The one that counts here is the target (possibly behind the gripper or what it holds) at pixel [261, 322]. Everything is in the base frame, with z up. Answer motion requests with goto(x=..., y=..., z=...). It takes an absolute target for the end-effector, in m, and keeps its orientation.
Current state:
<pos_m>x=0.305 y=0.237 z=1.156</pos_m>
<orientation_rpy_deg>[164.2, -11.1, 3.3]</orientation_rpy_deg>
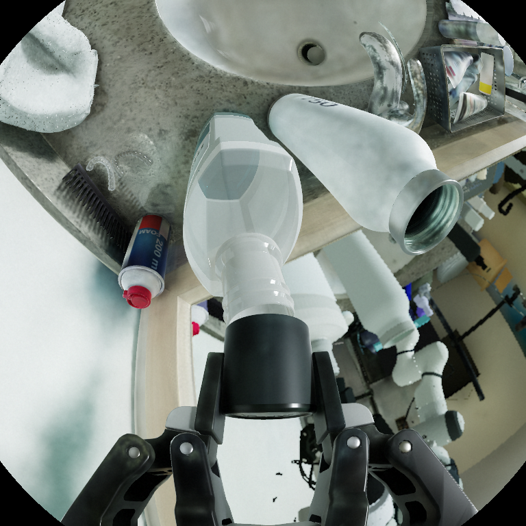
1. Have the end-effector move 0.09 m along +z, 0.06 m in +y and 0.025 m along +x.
goto(x=0.330, y=0.297, z=1.246)
